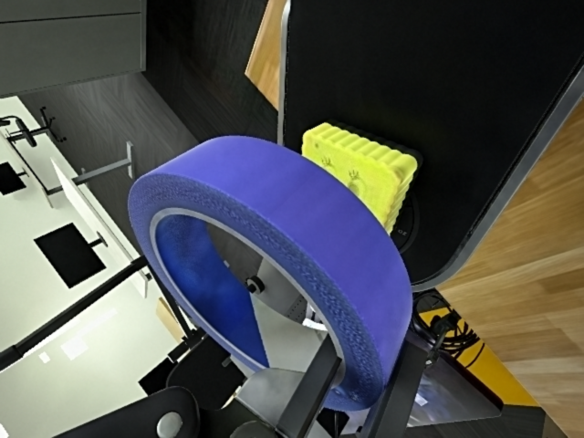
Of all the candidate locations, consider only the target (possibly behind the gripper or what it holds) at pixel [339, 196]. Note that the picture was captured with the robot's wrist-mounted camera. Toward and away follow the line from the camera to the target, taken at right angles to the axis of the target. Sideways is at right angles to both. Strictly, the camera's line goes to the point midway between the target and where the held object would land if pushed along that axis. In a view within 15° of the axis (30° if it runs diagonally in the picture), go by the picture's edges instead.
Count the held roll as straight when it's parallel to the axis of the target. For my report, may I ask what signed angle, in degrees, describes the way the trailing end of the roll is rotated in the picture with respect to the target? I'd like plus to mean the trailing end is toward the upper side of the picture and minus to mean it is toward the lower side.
-8°
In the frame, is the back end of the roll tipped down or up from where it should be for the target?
down
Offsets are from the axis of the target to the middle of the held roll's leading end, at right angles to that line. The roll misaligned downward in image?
Yes
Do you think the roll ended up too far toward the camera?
No
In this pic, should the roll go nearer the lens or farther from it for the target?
Nearer
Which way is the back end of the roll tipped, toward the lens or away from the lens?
Toward the lens
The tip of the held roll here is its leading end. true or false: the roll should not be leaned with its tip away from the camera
true
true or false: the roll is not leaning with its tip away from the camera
false
